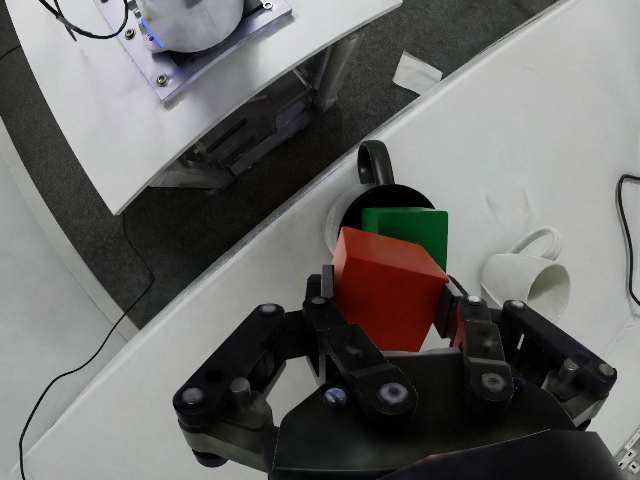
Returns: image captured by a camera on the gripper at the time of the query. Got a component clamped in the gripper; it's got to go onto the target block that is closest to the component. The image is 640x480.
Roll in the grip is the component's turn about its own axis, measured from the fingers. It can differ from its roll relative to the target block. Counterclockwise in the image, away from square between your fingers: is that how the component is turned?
No

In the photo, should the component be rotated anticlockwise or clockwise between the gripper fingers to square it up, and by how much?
It should be rotated 13.3° anticlockwise between the fingers.

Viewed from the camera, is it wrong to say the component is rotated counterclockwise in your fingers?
Yes

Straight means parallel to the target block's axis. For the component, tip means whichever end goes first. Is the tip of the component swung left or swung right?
It's swung right.

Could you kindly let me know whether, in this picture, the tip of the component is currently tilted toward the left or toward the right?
The tip is tilted toward the right.

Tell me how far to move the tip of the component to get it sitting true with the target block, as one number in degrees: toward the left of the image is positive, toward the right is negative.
6.6°

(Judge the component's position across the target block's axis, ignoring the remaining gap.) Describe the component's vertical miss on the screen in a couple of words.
Too far down

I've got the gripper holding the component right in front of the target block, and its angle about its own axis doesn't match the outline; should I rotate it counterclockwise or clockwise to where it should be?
Rotate it 14.9° counterclockwise.

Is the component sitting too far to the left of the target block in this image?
Yes

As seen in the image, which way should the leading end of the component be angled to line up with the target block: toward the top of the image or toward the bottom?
bottom

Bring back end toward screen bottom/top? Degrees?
Toward screen top, 8.9°

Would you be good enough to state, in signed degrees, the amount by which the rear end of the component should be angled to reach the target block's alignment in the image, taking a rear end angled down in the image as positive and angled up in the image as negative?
-8.9°
